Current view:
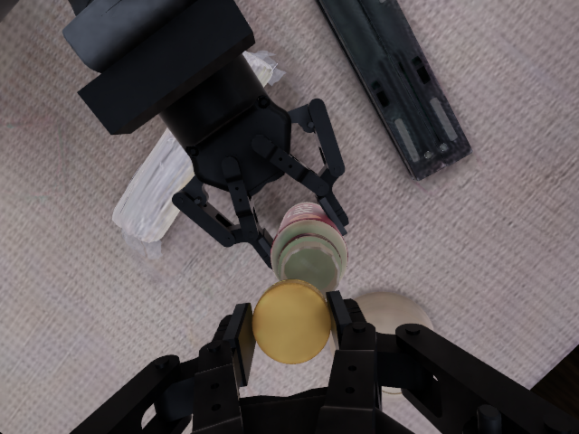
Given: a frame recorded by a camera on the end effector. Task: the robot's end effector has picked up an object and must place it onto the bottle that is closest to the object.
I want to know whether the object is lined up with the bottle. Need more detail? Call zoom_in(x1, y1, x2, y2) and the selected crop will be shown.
zoom_in(150, 204, 380, 434)
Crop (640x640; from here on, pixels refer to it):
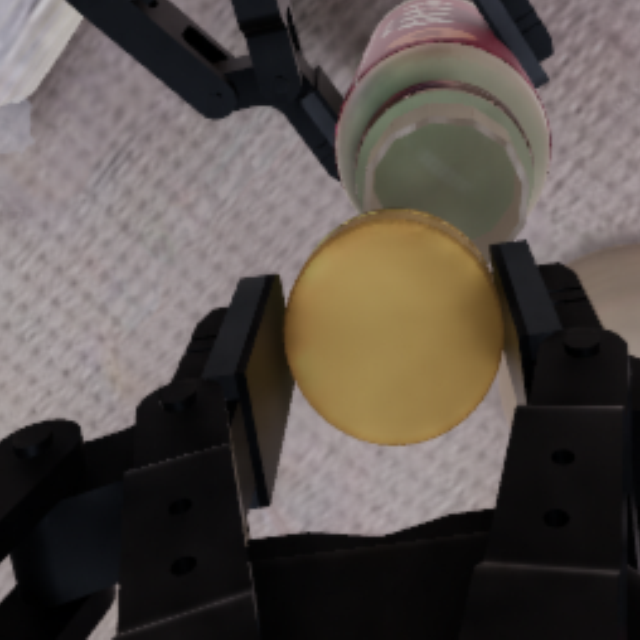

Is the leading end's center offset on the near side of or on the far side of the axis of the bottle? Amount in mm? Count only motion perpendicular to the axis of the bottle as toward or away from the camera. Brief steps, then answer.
Leading end at (396, 311), bottle at (445, 198)
Gap along the axis ≈ 11.3 mm
Pushed straight on, it lands at (398, 287)
Its miss has a component of 89.9 px to the far side
Scale that way ≈ 4.67 px/mm
Offset = 89.9 / 4.67 = 19.3 mm
=> far side, 19.3 mm

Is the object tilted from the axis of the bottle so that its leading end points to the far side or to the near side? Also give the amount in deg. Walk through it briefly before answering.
If it were straight, the object would be seen about 25° from end-on
It's seen about 11° from end-on
Its back end leans 25 - 11 = 14° to the near side, so its leading end points to the far side
=> far side, 14°

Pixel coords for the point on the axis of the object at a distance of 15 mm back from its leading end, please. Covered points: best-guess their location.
(393, 329)

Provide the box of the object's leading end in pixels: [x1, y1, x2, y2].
[294, 207, 499, 418]

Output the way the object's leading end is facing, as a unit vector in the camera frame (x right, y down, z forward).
[0.04, 0.10, 0.99]

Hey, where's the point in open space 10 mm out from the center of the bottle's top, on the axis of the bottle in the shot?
(447, 215)
